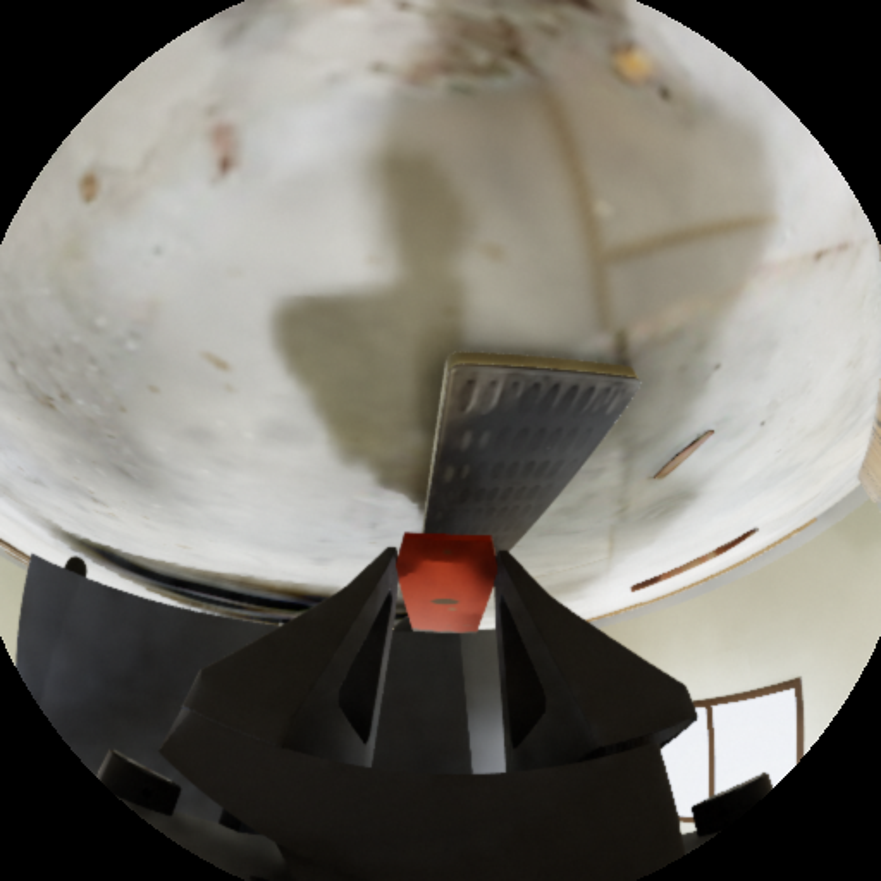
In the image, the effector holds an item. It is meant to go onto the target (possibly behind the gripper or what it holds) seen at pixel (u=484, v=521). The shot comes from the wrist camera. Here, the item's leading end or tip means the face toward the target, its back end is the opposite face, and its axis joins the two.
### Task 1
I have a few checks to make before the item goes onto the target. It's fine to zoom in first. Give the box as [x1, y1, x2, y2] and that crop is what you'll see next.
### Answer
[210, 260, 730, 780]
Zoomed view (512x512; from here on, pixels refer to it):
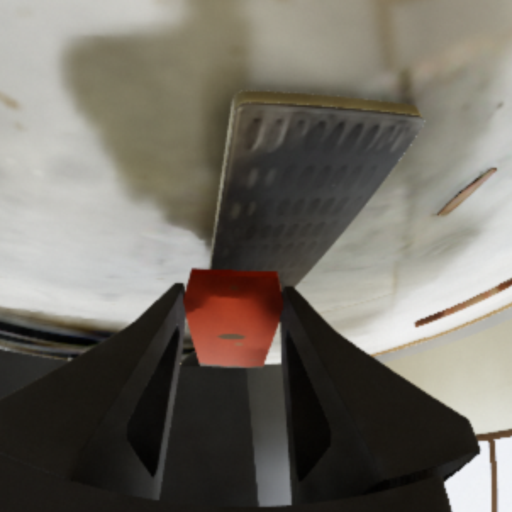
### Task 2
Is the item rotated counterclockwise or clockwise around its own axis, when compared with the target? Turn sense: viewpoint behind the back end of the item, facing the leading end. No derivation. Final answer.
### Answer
counterclockwise
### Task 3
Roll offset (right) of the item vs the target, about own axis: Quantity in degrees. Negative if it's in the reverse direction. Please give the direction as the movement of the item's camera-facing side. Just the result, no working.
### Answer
-5.6
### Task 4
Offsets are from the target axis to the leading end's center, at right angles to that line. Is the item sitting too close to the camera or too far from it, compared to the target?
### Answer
Too far
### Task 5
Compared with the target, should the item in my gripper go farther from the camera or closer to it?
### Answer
It should go closer to the camera.
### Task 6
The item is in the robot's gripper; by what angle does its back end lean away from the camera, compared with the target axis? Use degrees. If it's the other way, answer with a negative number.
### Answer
-12.5
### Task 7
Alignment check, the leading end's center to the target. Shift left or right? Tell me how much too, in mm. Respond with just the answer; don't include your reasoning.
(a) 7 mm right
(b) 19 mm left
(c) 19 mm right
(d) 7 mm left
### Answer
c
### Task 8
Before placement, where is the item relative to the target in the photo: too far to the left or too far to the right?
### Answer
It's too far to the left.
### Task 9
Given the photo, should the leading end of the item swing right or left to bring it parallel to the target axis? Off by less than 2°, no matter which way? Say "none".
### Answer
left
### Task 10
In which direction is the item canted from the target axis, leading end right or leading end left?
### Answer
right
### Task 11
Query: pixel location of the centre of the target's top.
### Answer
[270, 258]
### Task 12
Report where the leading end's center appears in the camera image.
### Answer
[232, 334]
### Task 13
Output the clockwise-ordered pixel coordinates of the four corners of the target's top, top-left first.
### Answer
[234, 102], [430, 117], [280, 303], [204, 307]
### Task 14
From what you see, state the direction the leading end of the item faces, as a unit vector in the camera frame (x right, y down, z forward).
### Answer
[0.05, -0.67, 0.74]
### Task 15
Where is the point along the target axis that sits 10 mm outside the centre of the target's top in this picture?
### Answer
[274, 280]
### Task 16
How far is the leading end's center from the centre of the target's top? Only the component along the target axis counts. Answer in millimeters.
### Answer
29 mm
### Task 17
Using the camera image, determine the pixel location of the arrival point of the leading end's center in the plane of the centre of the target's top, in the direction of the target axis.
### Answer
[227, 269]
